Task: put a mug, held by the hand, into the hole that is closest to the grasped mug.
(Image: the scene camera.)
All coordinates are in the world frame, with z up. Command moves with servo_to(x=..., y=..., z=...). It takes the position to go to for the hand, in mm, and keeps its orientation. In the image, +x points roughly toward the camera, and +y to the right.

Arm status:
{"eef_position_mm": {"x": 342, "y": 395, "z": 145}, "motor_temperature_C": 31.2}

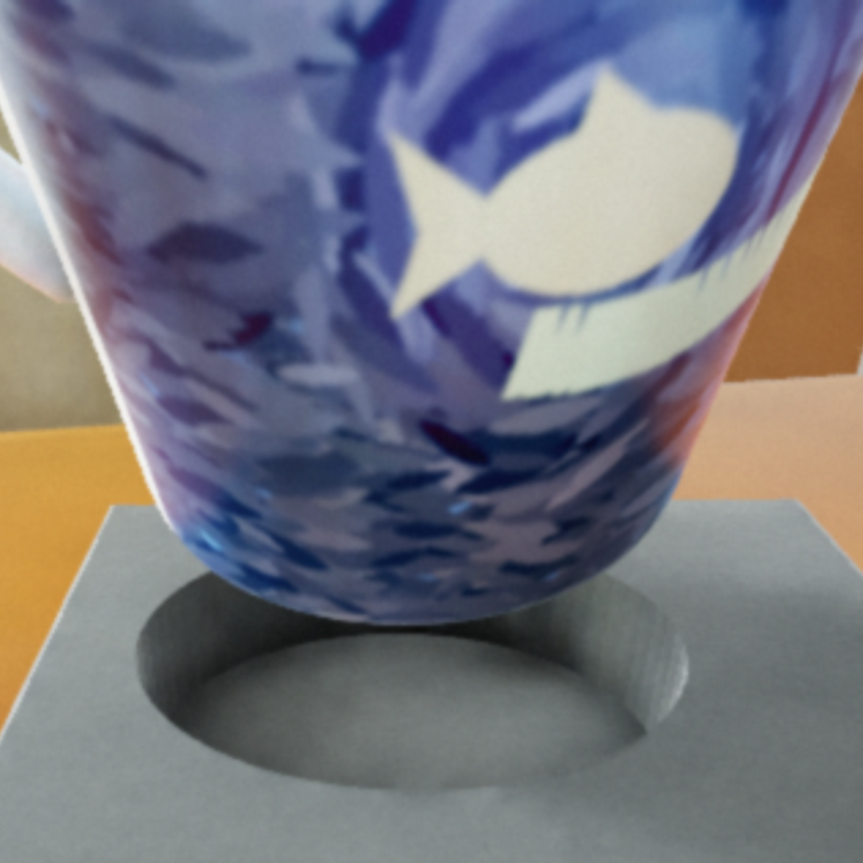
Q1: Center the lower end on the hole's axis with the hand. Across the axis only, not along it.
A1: servo_to(x=352, y=394, z=145)
